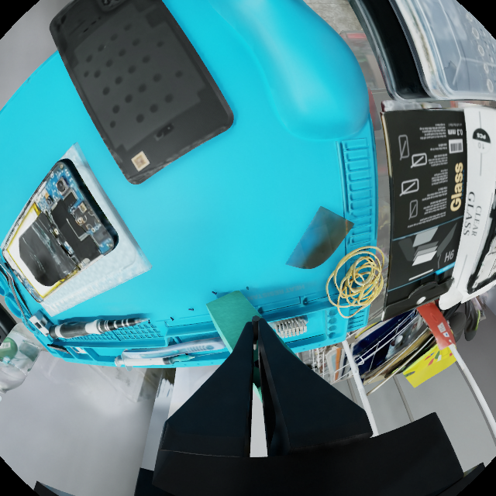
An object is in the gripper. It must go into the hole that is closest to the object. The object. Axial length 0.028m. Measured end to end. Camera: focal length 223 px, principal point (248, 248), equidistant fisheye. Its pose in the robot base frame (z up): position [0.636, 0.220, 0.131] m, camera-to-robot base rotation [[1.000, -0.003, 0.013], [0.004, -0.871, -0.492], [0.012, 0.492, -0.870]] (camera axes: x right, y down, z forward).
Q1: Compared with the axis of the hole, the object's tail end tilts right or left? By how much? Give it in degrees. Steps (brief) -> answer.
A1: Leading end at (254, 349)
20 mm back along its center line: (255, 327)
If it were straight, that would be at (248, 327)
The difference has a component of 6.4 px right
At about 1.98 px/mm, that's 6.4 / 1.98 = 3.2 mm
Its tail end leans asin(3.2 / 20) = 9° that way, so its leading end points left
Answer: 9° right
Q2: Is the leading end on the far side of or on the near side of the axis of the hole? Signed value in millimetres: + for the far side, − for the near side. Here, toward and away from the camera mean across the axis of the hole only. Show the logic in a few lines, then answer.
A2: Leading end at (254, 349), hole at (258, 363)
Gap along the axis ≈ 1.2 mm
Pushed straight in, it lands at (255, 350)
Its miss has a component of 13.5 px to the far side
Scale that way ≈ 1.45 px/mm
Offset = 13.5 / 1.45 = 9.3 mm
Answer: 9.3
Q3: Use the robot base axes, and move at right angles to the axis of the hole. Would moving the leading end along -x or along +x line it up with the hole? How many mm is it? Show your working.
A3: Move right ≈ -0.3 mm, along [0.97, 0.17, -0.18]
Move to the far side ≈ -9.3 mm, along [-0.18, -0.03, -0.98]
x: -0.3 × 0.97 + -9.3 × -0.18 = 1.4 mm
Answer: 1.4 mm +x
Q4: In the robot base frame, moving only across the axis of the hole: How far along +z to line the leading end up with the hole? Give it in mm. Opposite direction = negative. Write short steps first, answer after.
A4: Move right ≈ -0.3 mm, along [0.97, 0.17, -0.18]
Move to the far side ≈ -9.3 mm, along [-0.18, -0.03, -0.98]
z: -0.3 × -0.18 + -9.3 × -0.98 = 9.2 mm
Answer: 9.2
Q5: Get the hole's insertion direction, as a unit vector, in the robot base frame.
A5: [0.18, -0.98, 0.00]
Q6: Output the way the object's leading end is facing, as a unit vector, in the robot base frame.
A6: [0.01, -1.00, -0.01]
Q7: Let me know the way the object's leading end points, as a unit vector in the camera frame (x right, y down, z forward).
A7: [0.00, 0.86, 0.50]
